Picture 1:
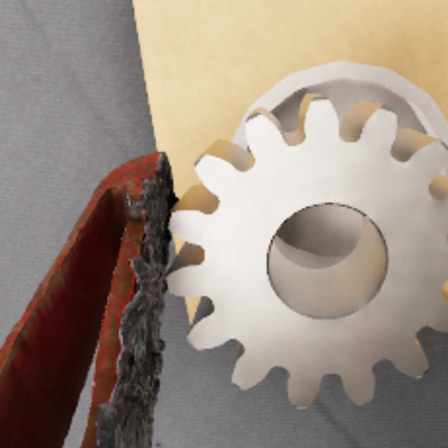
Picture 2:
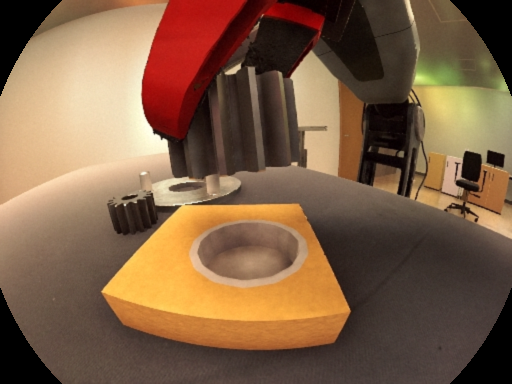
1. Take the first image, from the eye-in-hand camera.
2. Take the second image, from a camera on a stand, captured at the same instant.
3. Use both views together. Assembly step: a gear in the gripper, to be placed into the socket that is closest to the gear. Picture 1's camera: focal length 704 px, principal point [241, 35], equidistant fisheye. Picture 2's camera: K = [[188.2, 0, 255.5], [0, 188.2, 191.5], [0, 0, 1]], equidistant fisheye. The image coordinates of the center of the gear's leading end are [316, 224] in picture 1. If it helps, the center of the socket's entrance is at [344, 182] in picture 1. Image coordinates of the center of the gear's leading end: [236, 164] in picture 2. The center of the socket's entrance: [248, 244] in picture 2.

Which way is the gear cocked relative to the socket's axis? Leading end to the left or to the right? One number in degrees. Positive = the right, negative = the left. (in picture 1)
-1

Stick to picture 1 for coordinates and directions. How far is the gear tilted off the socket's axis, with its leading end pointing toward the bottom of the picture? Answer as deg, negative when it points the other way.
5

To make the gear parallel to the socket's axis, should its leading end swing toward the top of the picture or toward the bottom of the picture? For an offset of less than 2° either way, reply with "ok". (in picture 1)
up

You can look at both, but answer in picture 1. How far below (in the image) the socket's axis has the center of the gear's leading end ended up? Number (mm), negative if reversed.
-0.9

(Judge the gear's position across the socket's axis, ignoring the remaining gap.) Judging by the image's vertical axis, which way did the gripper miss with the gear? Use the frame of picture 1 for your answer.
Up

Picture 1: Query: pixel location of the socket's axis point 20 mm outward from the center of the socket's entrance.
[352, 205]

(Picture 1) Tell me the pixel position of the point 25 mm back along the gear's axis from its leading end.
[327, 262]

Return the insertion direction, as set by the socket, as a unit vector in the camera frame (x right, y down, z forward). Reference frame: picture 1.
[0.07, -0.01, 1.00]

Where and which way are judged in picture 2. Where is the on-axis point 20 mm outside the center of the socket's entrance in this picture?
[246, 201]

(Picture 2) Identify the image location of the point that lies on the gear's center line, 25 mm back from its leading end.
[228, 91]

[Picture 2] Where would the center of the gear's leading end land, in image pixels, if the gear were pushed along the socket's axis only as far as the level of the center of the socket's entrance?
[242, 254]

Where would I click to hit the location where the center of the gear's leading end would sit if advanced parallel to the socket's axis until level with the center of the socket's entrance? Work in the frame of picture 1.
[310, 178]
